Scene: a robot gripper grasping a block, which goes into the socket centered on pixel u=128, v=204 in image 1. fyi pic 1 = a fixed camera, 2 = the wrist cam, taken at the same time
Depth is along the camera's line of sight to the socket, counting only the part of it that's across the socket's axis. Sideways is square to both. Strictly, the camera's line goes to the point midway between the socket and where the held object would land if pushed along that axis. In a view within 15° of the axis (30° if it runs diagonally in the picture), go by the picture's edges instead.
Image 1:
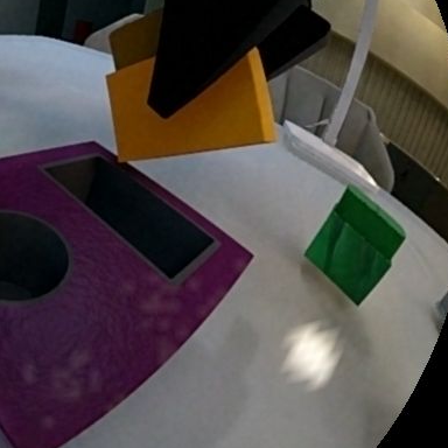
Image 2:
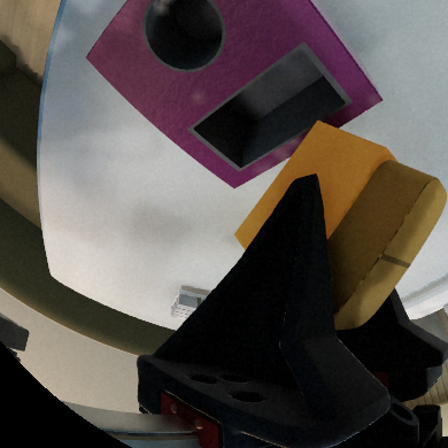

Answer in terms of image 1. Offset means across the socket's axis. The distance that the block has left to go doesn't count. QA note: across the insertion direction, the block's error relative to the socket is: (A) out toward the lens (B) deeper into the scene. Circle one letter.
B
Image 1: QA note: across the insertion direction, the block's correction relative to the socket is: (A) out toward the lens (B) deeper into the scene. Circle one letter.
A
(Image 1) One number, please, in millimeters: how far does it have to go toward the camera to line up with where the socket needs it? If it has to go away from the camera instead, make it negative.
+24.7 mm
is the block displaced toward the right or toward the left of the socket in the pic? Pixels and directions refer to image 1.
toward the right
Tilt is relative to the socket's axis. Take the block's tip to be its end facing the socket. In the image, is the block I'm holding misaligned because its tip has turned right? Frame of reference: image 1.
Yes
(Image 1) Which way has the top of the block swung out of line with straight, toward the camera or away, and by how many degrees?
Away from the camera, 21°
